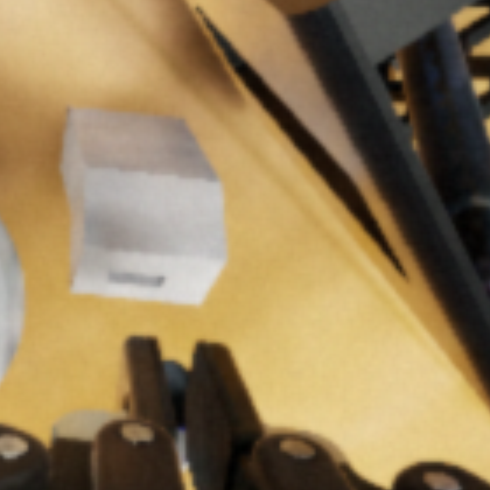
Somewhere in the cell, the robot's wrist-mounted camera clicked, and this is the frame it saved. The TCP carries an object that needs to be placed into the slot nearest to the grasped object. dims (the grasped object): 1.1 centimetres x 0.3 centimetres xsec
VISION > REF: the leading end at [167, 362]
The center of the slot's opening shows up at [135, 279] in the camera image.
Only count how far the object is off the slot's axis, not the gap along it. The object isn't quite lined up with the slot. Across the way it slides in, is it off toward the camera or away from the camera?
toward

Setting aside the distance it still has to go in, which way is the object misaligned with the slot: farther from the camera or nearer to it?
Nearer

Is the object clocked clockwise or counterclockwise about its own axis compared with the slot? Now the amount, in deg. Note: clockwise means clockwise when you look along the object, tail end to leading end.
Unclear from this view: somewhere between 4° clockwise and 28° counterclockwise. I'd look again from closer, or from another side.

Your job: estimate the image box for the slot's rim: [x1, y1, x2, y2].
[105, 271, 165, 287]

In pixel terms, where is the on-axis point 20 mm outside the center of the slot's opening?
[136, 357]

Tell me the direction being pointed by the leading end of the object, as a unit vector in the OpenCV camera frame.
[0.11, -0.81, 0.58]

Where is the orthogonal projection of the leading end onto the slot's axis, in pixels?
[136, 382]

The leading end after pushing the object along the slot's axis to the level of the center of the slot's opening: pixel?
[163, 255]
